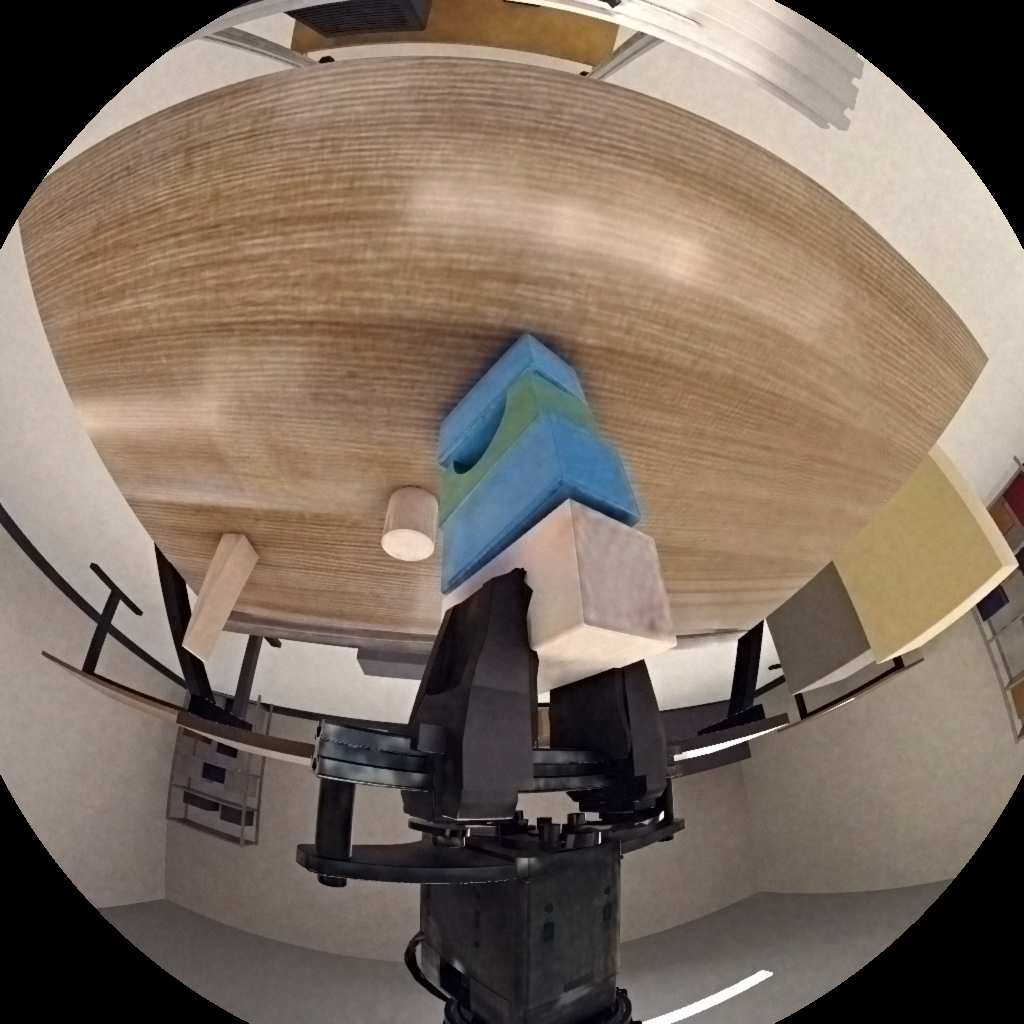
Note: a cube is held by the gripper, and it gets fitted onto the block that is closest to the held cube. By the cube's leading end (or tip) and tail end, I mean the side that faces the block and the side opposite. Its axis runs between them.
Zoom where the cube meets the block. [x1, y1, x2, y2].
[400, 360, 750, 710]
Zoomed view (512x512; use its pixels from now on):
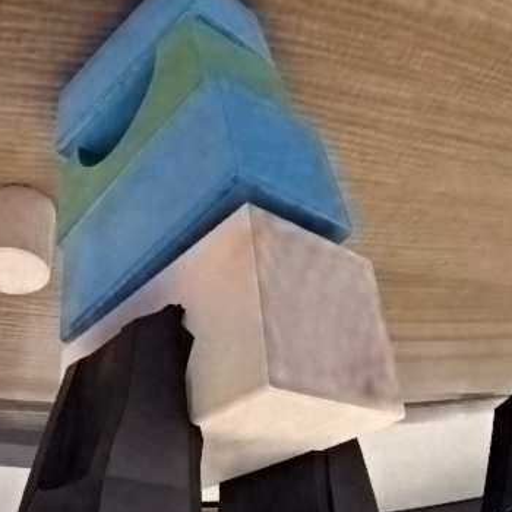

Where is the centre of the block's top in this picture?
(193, 296)

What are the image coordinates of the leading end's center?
(201, 311)

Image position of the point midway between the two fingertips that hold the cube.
(209, 360)

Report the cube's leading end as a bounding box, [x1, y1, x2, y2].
[61, 197, 371, 379]

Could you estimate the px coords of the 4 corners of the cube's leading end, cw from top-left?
(61, 348), (249, 197), (371, 260), (171, 379)

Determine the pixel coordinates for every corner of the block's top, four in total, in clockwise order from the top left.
(56, 343), (237, 171), (358, 235), (165, 373)

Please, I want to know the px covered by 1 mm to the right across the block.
5.0

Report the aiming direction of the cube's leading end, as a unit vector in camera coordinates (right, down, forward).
[-0.01, -0.78, 0.62]

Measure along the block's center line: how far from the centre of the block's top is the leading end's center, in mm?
5 mm

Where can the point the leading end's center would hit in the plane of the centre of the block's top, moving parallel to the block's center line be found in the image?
(199, 291)

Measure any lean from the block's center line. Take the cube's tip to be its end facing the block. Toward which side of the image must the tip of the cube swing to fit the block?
Left

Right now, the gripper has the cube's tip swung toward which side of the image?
Right

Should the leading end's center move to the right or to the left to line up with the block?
left

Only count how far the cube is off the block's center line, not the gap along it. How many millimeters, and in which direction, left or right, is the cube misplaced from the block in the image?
1 mm, right

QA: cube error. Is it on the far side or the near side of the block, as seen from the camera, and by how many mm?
Near side, 2 mm

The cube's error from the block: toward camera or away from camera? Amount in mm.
Toward camera, 2 mm.

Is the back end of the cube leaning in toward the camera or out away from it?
away

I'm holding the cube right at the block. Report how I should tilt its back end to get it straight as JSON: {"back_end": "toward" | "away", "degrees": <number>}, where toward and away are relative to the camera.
{"back_end": "toward", "degrees": 2}

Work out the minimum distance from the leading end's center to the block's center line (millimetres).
2 mm
